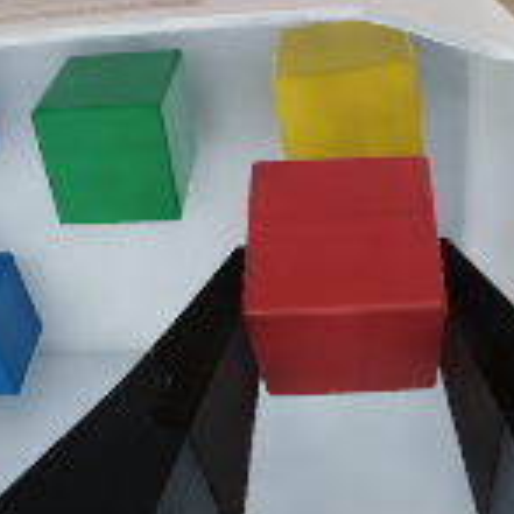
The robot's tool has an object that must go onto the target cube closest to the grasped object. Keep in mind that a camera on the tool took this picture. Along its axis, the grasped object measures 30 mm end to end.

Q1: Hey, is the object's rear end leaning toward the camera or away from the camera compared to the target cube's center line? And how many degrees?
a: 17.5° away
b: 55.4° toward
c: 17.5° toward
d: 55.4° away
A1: a
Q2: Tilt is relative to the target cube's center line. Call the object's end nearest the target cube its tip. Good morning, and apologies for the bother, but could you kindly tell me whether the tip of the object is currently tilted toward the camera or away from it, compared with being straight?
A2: Toward
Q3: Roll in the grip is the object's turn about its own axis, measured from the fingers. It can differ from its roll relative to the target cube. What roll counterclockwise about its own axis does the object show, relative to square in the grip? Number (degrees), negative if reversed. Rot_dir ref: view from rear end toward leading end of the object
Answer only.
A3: -0.7
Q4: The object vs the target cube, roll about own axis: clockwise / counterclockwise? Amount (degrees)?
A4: clockwise, 5.3°
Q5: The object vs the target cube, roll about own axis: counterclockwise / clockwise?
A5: clockwise
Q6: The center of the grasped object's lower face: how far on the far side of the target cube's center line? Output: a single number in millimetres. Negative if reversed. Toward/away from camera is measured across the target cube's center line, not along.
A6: -0.1
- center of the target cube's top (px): (351, 135)
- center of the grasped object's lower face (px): (342, 209)
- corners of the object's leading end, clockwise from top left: (250, 158), (428, 151), (421, 252), (269, 258)
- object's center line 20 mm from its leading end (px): (346, 304)
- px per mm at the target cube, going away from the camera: 4.1
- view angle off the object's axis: 52.5°
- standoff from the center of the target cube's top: 27.4 mm
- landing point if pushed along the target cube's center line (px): (339, 135)
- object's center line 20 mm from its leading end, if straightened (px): (345, 280)
